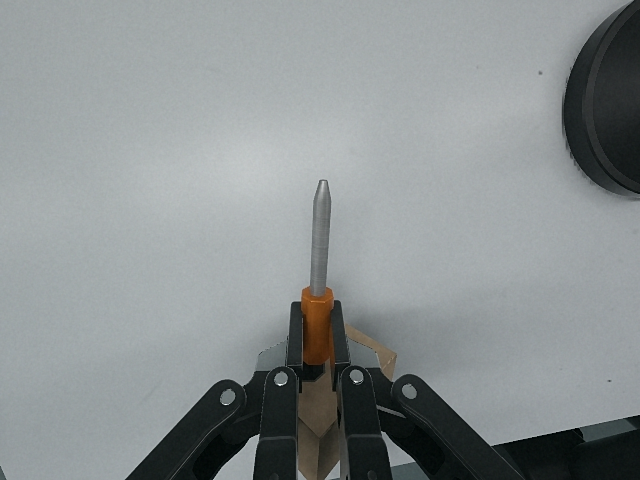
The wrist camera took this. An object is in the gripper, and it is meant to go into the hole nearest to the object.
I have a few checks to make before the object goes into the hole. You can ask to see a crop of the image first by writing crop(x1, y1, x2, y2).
crop(230, 240, 390, 400)
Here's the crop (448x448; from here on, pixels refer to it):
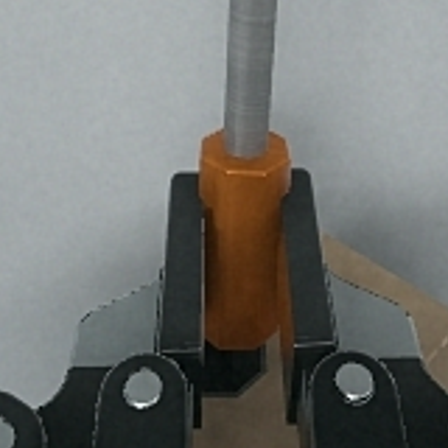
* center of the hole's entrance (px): (216, 354)
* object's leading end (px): (236, 321)
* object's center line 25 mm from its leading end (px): (241, 215)
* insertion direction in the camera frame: [-0.05, 0.93, 0.36]
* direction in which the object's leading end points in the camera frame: [-0.05, 0.93, 0.35]
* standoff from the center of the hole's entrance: 4.9 mm
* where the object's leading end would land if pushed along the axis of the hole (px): (235, 340)

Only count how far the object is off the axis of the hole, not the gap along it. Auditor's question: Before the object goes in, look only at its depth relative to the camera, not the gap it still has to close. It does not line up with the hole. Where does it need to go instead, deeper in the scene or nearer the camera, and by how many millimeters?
Nearer the camera, 3.6 mm

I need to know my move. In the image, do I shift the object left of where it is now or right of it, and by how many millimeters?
Left of it, 3.6 mm

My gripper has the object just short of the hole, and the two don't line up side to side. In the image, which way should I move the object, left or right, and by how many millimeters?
Left, 3.6 mm
